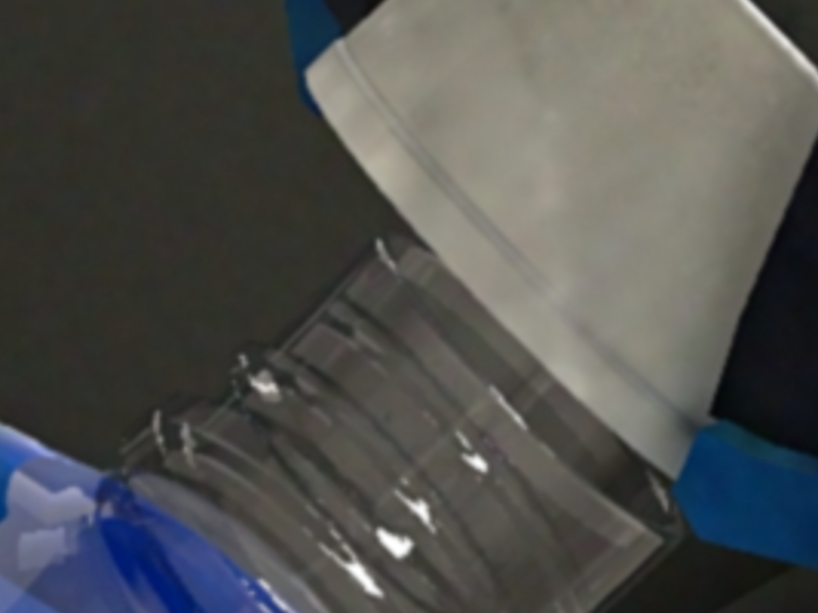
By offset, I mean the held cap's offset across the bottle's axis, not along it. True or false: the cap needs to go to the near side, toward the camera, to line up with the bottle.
False

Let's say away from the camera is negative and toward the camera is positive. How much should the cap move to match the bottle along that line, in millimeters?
-14.4 mm

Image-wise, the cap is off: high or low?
High

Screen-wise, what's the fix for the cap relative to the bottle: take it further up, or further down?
Take it further down on the screen.
